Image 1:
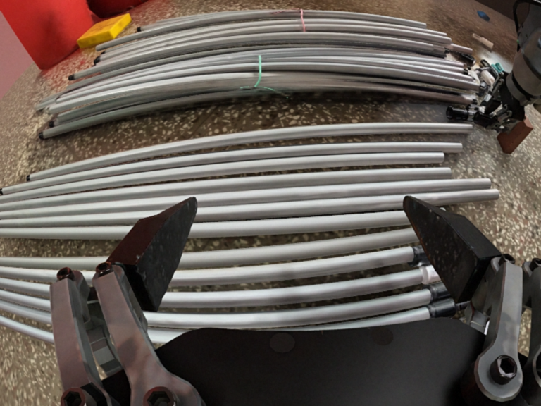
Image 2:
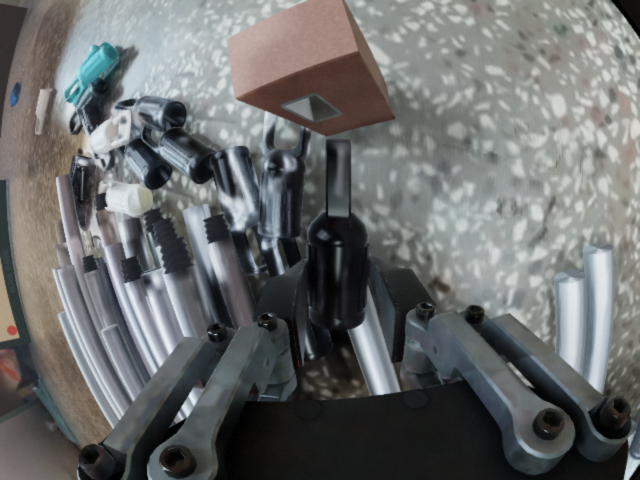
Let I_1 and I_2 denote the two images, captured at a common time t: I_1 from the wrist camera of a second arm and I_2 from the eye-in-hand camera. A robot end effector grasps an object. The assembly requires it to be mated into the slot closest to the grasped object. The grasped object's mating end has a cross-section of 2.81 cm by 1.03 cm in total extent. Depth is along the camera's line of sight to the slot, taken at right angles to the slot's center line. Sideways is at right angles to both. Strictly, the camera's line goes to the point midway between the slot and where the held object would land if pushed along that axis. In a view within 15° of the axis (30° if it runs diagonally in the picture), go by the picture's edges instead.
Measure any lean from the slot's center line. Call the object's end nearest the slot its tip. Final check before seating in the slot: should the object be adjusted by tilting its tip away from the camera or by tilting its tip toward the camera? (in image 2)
It should be adjusted by tilting its tip 5.2° away from the camera.
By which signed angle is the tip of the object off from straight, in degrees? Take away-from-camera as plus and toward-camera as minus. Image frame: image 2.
-5.2°
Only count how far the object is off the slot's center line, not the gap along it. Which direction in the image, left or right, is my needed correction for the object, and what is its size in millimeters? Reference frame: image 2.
Left, 7.1 mm
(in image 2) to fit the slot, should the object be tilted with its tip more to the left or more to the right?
left
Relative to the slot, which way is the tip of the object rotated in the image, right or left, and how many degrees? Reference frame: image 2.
Right, 13.0 degrees
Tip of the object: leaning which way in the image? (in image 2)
Right
